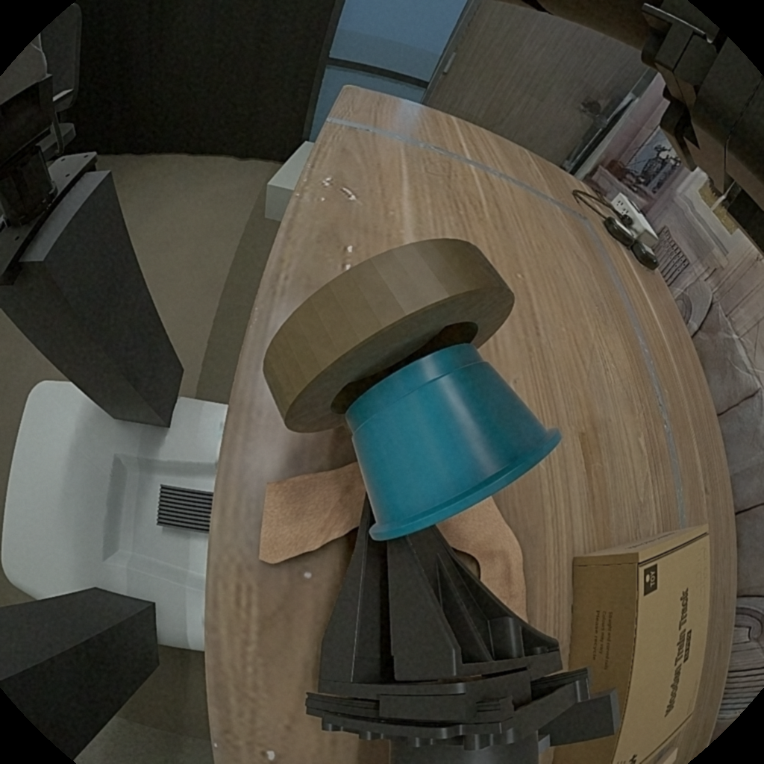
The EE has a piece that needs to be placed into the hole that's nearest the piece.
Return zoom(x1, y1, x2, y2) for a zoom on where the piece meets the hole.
zoom(270, 320, 580, 630)
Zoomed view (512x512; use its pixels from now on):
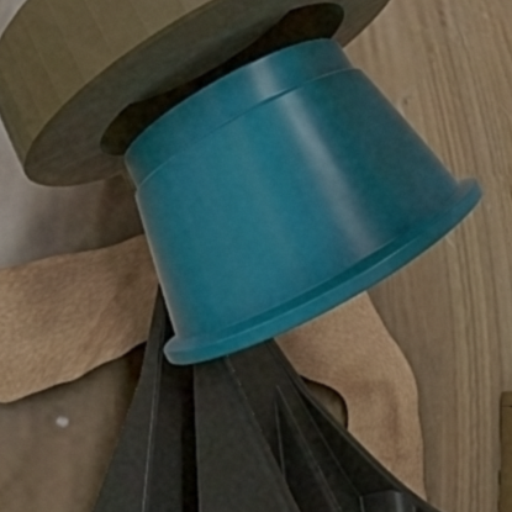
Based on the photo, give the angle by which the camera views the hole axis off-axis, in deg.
76.6
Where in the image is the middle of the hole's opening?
[226, 86]
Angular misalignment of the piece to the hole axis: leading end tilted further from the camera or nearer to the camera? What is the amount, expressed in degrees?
1.2° further
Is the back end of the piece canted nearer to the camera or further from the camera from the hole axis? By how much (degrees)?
1.2° nearer
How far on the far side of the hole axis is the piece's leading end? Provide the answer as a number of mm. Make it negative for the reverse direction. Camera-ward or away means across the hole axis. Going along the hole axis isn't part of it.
3.2
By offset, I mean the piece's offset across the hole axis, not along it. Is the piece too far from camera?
Yes
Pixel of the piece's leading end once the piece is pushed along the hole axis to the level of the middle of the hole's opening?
[224, 90]
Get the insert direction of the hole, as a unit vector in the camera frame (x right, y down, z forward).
[-0.47, -0.85, 0.24]
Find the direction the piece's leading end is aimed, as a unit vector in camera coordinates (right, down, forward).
[-0.45, -0.85, 0.26]
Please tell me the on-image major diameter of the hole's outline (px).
280
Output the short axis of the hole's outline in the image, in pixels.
68
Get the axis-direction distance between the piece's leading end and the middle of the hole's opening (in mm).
4.5
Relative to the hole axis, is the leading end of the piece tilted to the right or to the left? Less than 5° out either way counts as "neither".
neither
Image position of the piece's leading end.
[234, 107]
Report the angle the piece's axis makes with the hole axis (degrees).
1.5
